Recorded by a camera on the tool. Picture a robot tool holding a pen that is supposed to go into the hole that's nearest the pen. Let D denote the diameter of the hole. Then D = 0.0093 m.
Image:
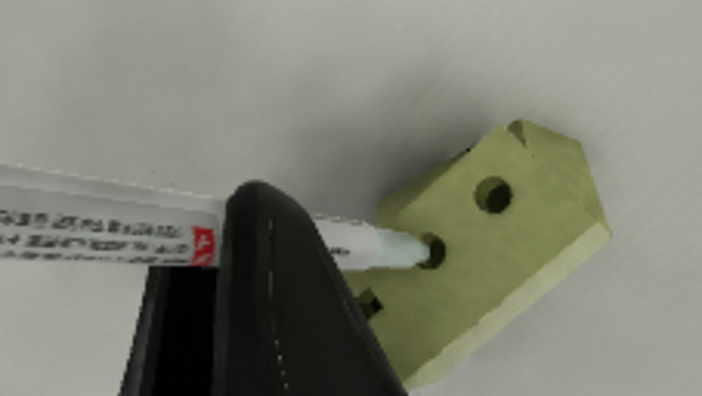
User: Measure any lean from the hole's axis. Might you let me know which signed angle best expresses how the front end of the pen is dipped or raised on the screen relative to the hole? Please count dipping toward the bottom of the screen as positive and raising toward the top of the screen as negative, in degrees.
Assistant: -4°
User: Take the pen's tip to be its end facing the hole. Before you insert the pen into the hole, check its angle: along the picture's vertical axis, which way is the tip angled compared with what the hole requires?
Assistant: Up
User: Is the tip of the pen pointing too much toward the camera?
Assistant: Yes
